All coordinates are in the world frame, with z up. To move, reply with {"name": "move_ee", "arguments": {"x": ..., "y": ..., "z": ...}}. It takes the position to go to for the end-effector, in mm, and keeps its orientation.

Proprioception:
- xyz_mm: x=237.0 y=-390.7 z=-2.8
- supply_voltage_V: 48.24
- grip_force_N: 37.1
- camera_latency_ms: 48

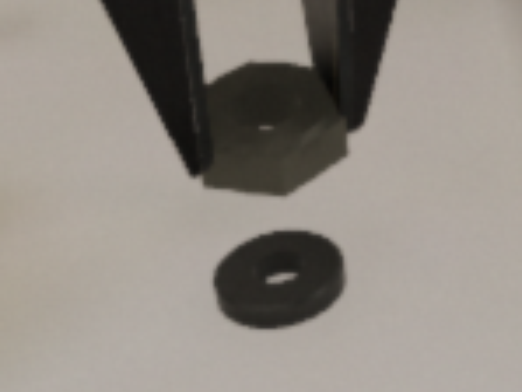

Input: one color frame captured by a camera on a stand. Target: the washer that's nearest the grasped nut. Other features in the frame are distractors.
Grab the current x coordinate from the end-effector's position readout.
237.0
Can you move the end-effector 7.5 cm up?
{"name": "move_ee", "arguments": {"x": 237.0, "y": -390.7, "z": 72.2}}
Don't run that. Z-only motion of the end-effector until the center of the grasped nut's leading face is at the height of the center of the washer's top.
{"name": "move_ee", "arguments": {"x": 237.0, "y": -390.7, "z": -15.2}}
